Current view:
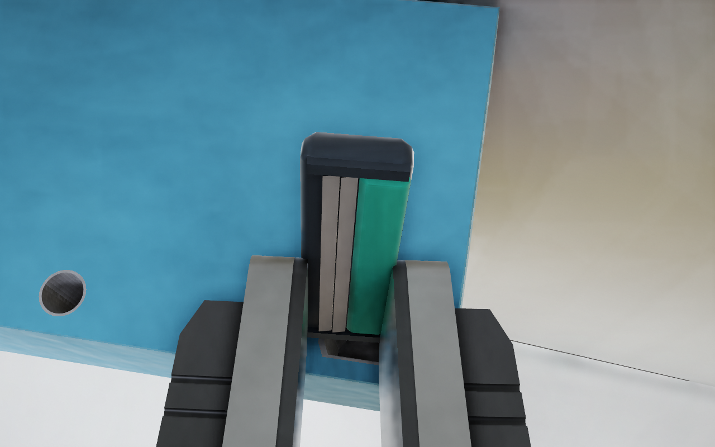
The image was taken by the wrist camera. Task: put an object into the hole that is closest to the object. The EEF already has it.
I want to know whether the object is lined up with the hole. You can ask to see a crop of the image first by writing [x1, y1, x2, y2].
[190, 150, 450, 410]
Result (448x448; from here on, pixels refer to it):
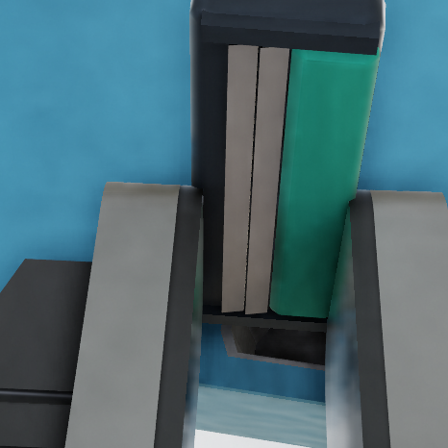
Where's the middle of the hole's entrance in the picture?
(310, 324)
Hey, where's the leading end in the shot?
(264, 302)
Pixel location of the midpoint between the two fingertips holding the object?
(267, 345)
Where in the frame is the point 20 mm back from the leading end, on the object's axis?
(275, 169)
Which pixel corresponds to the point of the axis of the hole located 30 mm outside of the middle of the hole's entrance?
(274, 202)
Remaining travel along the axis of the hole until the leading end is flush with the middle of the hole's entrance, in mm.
5.0 mm
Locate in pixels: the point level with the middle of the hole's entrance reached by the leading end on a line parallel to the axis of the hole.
(270, 318)
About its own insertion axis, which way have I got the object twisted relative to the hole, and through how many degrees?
Counterclockwise, through 7 degrees.
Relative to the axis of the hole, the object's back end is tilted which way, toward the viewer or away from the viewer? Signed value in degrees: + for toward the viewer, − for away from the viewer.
-8
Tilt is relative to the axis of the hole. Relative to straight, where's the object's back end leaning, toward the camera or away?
It's leaning away from the camera.
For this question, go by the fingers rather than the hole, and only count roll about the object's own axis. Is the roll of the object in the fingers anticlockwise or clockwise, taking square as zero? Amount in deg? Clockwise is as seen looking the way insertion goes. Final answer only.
3 degrees clockwise
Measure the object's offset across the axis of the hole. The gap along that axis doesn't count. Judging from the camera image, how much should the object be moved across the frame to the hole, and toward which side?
2.9 mm toward the right
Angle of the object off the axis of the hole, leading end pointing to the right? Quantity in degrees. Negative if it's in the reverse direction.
-11
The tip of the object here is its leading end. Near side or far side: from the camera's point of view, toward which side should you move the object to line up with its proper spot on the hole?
Near side
